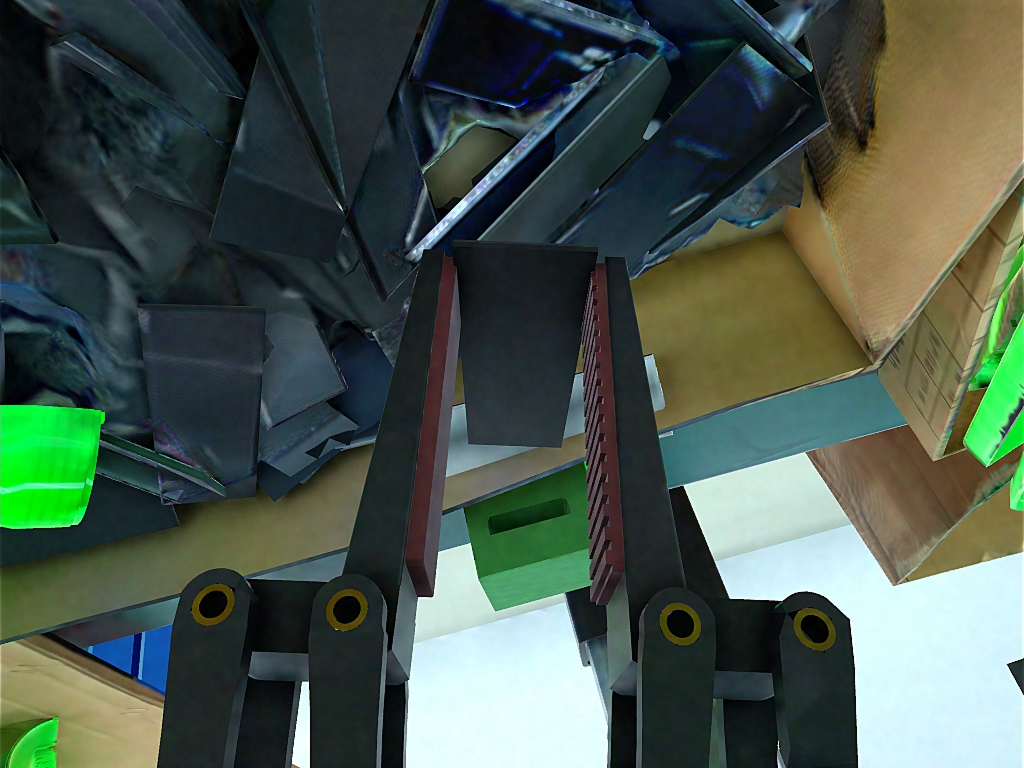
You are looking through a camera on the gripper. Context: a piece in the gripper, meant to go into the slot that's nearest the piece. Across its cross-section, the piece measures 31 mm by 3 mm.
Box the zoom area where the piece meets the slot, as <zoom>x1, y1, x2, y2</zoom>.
<zoom>270, 220, 680, 630</zoom>
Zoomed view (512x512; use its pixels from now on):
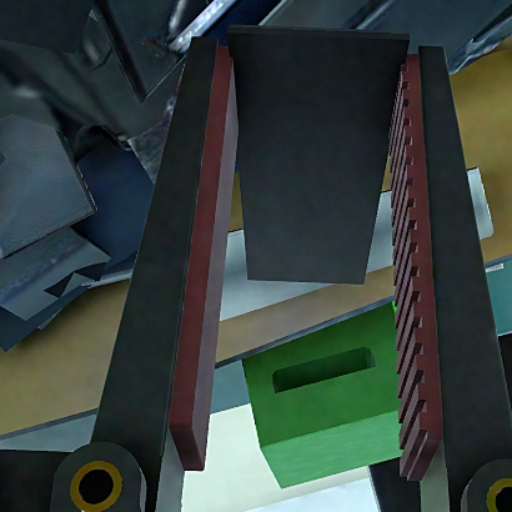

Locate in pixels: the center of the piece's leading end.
(305, 277)

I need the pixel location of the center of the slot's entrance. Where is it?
(323, 369)

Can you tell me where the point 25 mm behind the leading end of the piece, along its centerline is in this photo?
(308, 230)

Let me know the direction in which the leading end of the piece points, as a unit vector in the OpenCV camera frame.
[-0.02, 0.53, 0.85]

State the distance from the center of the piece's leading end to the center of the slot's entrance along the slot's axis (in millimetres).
72

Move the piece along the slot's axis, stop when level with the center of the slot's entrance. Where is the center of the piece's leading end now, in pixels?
(327, 374)

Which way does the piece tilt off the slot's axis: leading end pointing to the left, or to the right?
left

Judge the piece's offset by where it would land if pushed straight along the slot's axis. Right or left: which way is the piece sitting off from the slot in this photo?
right

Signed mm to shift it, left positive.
1 mm

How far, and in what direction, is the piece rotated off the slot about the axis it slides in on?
15.4 degrees clockwise

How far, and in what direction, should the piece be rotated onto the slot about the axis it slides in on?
15.4 degrees counterclockwise

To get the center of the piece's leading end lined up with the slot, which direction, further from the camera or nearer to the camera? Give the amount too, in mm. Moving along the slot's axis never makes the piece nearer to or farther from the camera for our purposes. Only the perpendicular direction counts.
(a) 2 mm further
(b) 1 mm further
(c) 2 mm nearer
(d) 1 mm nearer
a

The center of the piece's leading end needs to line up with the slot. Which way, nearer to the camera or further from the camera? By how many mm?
2 mm further

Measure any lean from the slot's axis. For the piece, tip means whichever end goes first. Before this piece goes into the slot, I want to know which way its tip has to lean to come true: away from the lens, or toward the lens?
Toward the lens

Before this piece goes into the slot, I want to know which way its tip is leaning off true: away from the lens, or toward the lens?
Away from the lens

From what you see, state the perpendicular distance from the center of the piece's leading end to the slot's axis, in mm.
2

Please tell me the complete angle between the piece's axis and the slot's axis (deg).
7.2
